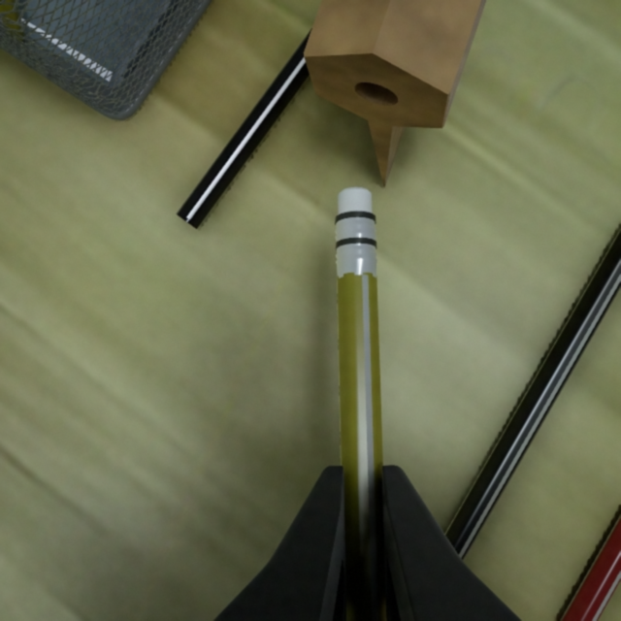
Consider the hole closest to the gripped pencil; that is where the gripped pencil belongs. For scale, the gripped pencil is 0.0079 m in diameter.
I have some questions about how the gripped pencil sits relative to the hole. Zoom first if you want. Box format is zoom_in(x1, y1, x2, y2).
zoom_in(120, 0, 470, 350)
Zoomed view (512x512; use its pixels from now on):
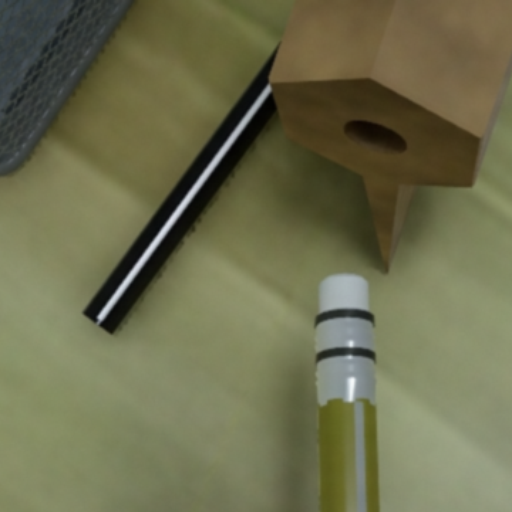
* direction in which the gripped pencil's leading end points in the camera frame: [-0.01, -0.98, 0.18]
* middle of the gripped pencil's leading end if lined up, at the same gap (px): [330, 267]
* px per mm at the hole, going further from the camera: 3.1
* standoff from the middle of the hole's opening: 18 mm
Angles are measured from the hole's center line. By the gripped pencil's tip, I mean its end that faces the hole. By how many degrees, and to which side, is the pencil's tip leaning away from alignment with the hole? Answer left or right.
19.2 degrees, left
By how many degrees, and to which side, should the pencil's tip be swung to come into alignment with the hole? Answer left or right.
19.2 degrees, right
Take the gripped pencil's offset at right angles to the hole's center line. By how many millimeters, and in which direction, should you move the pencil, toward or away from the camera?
5 mm toward the camera
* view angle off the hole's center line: 67.6°
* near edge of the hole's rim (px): [379, 124]
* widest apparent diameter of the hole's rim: 66 px
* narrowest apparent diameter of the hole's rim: 27 px
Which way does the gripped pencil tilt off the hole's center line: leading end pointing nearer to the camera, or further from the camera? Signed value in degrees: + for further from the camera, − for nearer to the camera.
9.0
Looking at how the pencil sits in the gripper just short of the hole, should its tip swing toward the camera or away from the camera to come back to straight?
Its tip should swing 9.0° toward the camera.
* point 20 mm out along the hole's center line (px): [325, 283]
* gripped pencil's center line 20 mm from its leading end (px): [347, 427]
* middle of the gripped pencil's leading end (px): [343, 281]
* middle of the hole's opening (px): [375, 137]
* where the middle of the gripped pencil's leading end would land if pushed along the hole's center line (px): [385, 156]
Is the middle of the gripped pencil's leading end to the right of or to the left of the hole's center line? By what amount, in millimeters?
right, 2 mm
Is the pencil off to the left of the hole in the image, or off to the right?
It's off to the right.
